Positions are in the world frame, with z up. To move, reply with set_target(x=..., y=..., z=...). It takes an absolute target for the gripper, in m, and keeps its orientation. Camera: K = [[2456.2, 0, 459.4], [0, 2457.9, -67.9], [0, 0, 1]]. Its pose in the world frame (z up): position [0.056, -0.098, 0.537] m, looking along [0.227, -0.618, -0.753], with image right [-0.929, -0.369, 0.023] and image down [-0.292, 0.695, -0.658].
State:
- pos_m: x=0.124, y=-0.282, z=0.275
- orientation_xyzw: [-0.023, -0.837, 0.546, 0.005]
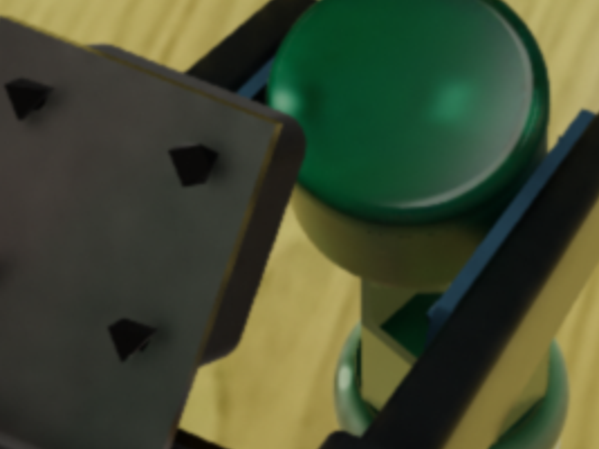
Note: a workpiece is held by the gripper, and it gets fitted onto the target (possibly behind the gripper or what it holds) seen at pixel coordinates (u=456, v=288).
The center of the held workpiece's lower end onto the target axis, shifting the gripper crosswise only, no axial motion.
set_target(x=0.119, y=-0.287, z=0.275)
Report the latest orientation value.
[-0.023, -0.837, 0.546, 0.005]
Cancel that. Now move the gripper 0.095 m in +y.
set_target(x=0.124, y=-0.187, z=0.275)
